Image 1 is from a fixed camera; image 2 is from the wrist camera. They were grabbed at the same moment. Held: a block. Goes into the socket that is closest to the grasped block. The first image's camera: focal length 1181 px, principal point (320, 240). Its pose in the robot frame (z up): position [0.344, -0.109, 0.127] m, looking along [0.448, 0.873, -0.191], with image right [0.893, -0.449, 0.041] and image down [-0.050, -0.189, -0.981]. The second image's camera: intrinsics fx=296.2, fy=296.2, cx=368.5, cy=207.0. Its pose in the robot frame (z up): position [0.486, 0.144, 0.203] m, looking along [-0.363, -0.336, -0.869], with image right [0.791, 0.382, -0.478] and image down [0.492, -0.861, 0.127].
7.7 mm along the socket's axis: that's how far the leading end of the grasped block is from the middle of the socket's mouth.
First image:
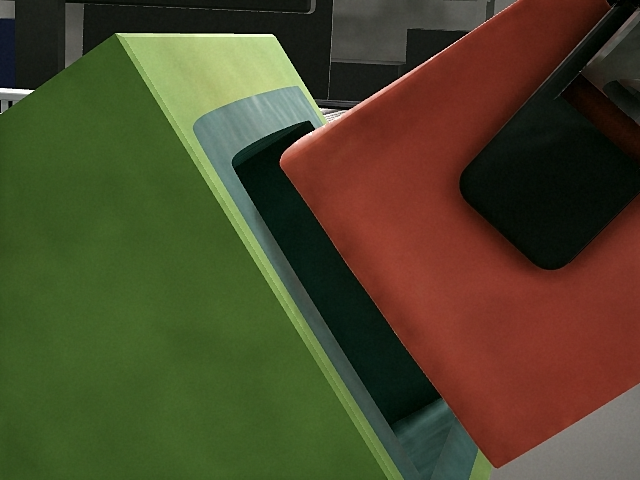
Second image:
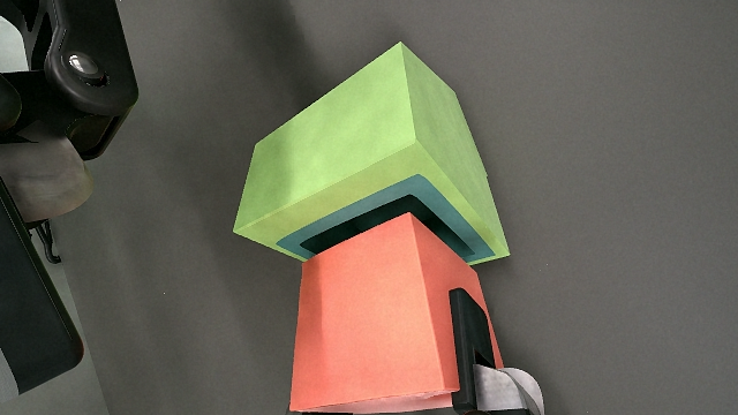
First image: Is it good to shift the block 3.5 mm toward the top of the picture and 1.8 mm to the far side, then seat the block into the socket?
No. Tilt the block's back end 4 deg toward the bottom of the picture and 2 deg to the near side, pivoting on its leading end. Then make that move, and push it straight in.
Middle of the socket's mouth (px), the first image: (361, 279)
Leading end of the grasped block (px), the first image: (402, 277)
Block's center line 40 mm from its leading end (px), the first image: (583, 154)
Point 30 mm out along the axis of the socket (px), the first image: (497, 200)
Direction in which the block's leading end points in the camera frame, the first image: [-0.79, 0.56, 0.24]
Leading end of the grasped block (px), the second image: (389, 266)
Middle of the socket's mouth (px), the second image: (388, 248)
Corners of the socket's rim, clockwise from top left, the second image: (291, 242), (413, 192), (476, 253), (374, 281)
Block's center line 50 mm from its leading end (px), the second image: (398, 388)
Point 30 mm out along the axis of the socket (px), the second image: (393, 312)
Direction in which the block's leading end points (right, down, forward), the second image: [-0.02, -0.79, 0.62]
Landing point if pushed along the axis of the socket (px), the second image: (388, 252)
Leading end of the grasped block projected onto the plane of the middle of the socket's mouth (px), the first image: (368, 297)
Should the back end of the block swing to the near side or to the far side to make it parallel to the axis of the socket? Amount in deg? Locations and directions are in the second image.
Far side, 5 deg
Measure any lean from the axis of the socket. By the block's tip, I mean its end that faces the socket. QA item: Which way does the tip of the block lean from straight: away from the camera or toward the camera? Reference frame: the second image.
The tip leans 5° away from the camera.
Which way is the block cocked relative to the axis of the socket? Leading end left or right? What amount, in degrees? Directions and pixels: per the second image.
0 deg
